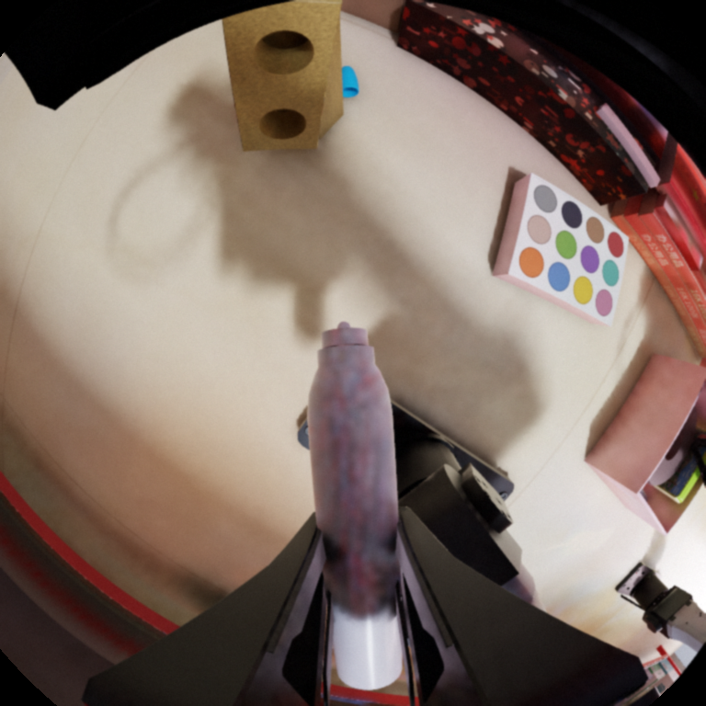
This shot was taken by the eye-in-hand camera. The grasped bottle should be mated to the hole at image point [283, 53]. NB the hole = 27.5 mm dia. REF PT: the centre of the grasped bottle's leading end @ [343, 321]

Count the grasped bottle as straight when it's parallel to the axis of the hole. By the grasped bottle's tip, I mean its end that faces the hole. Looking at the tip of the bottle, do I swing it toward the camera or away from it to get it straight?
Toward
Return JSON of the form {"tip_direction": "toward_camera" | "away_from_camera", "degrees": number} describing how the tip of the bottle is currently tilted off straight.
{"tip_direction": "away_from_camera", "degrees": 5}
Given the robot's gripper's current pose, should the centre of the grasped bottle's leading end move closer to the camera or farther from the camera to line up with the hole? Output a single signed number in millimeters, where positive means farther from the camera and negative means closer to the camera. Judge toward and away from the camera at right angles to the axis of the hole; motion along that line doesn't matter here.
4.0
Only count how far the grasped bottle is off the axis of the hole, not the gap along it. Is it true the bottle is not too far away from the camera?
Yes
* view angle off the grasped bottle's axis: 77 deg
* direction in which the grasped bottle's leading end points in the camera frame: [-0.07, -0.99, 0.13]
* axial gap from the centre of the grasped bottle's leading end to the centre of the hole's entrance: 127.2 mm
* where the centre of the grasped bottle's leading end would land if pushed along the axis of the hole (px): [324, 45]
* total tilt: 5 deg
